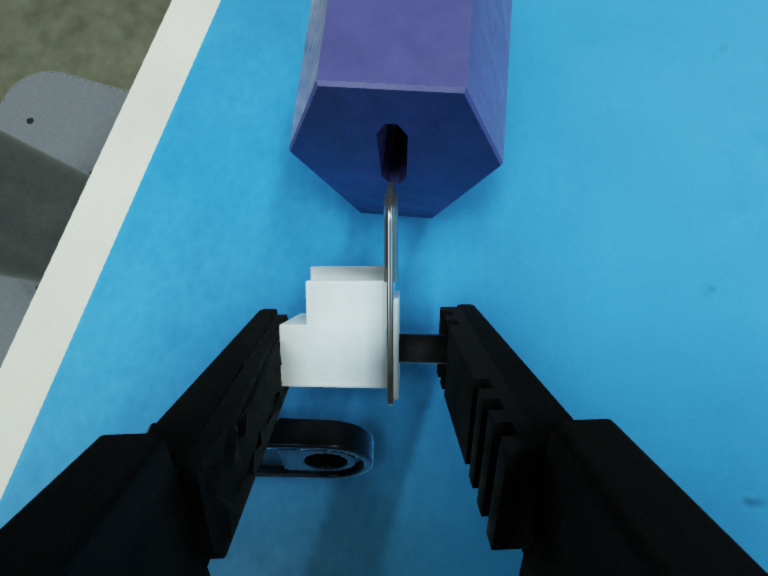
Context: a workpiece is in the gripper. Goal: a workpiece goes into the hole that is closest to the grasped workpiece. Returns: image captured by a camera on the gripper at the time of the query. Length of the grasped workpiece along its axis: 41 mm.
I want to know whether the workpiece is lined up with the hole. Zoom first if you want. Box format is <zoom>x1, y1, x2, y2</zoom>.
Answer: <zoom>110, 0, 550, 440</zoom>
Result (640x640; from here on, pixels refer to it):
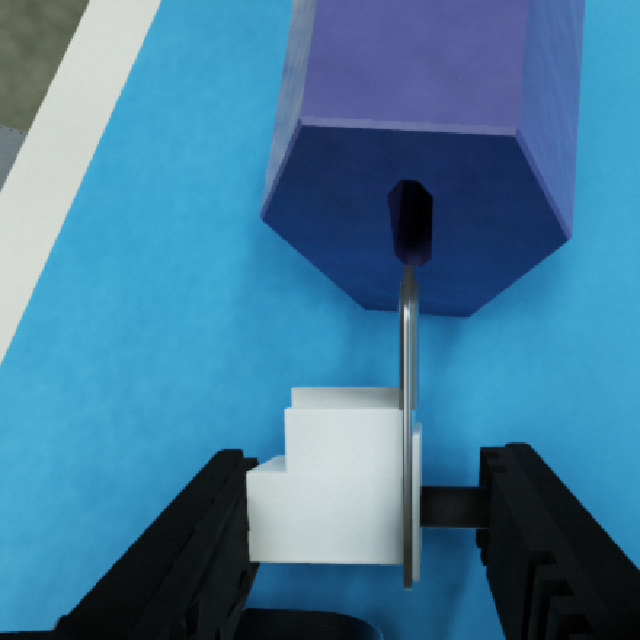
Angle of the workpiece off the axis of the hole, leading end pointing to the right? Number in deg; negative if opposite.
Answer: -6
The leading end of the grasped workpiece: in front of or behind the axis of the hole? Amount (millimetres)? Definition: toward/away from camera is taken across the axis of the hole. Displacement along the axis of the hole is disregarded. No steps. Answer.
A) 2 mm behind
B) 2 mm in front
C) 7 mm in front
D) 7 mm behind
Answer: A
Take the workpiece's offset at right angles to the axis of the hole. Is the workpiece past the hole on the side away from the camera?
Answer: Yes
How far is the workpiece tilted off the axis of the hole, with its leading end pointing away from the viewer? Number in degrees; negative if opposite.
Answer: -13
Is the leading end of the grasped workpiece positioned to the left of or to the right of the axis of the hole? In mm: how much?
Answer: 0 mm
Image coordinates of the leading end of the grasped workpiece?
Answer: (409, 266)
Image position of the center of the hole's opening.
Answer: (411, 230)
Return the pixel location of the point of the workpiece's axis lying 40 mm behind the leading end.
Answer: (410, 559)
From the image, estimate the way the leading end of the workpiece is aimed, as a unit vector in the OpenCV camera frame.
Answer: [0.00, -1.00, -0.09]
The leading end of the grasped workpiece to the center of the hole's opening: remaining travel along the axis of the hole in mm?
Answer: 4 mm
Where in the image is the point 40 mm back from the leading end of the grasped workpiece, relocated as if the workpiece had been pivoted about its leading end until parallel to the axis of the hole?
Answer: (376, 578)
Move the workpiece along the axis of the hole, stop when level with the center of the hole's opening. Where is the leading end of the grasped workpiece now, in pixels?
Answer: (412, 240)
